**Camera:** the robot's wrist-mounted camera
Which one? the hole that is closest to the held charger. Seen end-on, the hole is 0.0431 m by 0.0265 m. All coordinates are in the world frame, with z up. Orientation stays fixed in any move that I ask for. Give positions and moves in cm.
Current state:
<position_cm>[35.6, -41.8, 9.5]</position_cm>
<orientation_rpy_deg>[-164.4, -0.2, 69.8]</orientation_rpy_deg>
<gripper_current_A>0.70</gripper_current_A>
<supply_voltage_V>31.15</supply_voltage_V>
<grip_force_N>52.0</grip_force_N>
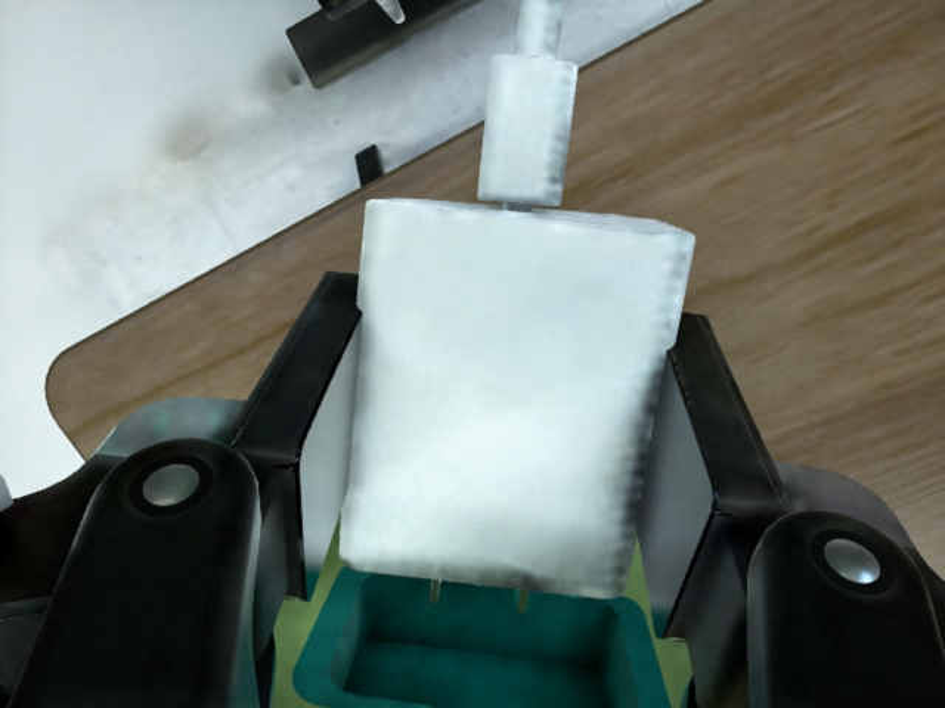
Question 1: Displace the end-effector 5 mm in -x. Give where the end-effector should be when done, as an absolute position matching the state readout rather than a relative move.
[35.1, -41.8, 9.5]
